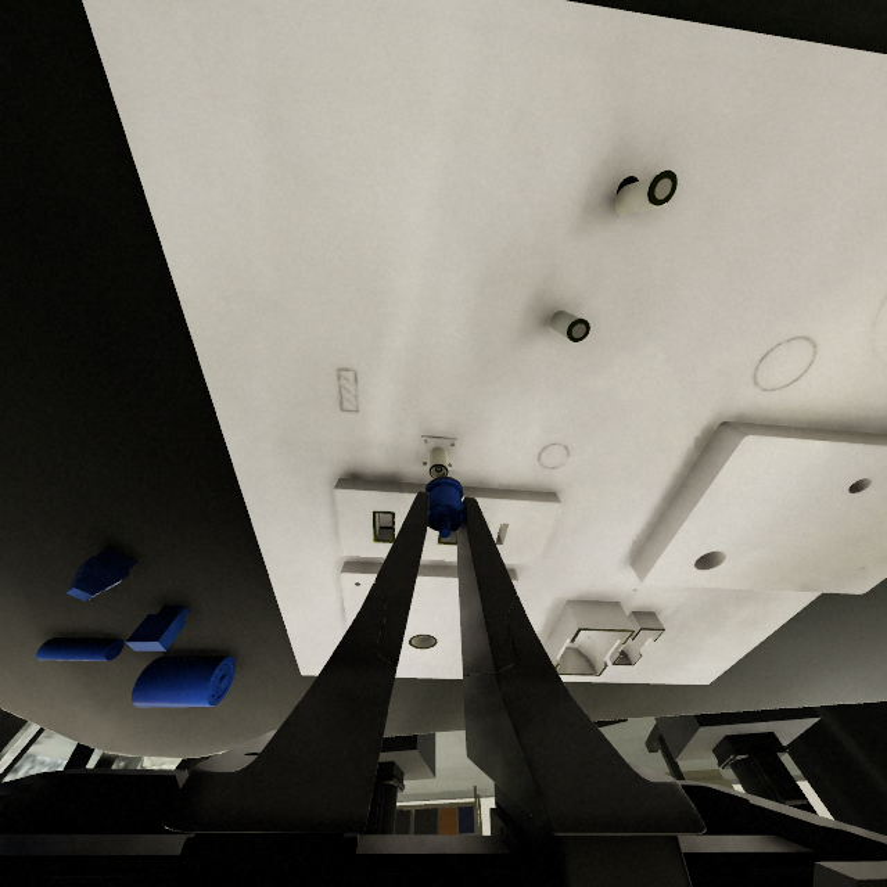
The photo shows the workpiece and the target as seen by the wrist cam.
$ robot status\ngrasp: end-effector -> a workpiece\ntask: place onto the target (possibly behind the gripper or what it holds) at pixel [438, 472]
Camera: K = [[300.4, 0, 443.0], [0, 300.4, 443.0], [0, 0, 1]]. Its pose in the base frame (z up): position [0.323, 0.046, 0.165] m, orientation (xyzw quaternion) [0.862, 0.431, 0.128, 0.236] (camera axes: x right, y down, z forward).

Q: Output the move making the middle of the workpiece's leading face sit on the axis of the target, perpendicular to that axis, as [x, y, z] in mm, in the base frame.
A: [1.4, -3.6, 0.0]
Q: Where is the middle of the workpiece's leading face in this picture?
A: (443, 490)
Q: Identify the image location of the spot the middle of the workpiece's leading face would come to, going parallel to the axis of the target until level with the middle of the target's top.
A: (443, 466)
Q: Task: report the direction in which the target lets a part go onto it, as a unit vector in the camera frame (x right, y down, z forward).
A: [-0.02, -0.52, 0.86]
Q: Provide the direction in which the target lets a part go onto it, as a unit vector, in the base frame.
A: [0.00, 0.00, -1.00]
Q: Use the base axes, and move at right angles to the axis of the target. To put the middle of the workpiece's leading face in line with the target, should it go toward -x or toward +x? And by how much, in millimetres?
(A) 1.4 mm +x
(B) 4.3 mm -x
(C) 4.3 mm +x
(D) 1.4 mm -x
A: A
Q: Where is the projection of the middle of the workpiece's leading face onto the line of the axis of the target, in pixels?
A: (438, 496)
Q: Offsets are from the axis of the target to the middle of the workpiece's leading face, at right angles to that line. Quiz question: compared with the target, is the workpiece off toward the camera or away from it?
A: Toward it
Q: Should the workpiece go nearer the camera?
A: No
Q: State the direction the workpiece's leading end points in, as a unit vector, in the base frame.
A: [0.00, 0.00, -1.00]
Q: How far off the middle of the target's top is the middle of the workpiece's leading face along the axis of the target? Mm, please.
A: 16.1 mm
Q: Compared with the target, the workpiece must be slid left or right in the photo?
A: Left
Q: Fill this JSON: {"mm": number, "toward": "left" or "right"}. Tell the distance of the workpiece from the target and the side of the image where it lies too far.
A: {"mm": 2.1, "toward": "right"}
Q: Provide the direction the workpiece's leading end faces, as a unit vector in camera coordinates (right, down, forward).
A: [-0.02, -0.51, 0.86]
